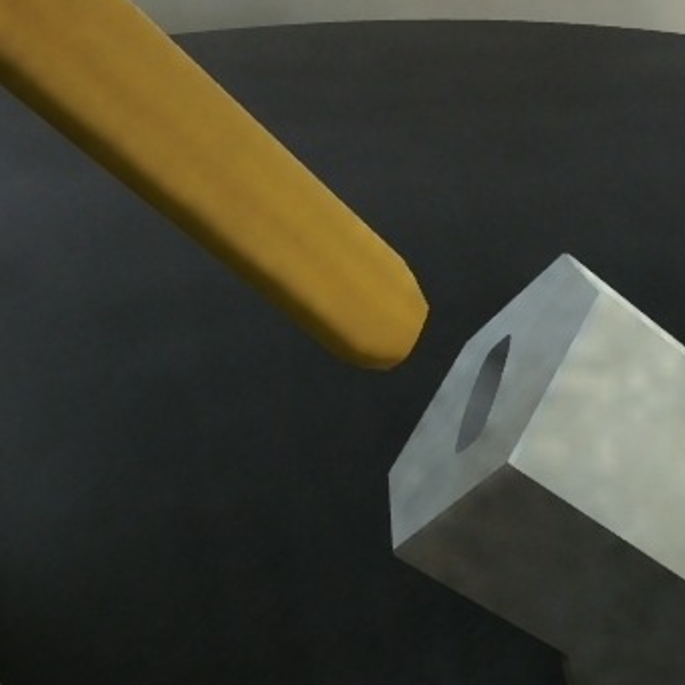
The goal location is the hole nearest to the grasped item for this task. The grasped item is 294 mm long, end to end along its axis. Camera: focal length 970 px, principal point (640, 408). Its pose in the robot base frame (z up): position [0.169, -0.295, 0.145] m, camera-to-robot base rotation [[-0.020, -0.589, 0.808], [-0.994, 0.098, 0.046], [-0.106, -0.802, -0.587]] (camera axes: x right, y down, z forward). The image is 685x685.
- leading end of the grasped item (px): (408, 337)
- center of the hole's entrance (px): (483, 391)
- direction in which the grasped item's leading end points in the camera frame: [0.63, 0.60, 0.50]
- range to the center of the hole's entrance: 13.5 cm
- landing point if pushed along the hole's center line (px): (484, 390)

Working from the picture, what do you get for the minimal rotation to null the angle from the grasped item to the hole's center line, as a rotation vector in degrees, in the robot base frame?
[-8, 2, -1]

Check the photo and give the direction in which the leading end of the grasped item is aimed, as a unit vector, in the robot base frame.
[0.04, -0.55, -0.84]

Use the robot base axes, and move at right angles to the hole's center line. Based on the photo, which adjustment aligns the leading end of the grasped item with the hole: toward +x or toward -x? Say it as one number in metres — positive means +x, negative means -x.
-0.0002

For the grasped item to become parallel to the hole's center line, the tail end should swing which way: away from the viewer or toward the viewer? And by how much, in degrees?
away, 6.0°
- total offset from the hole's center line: 0.0003 m
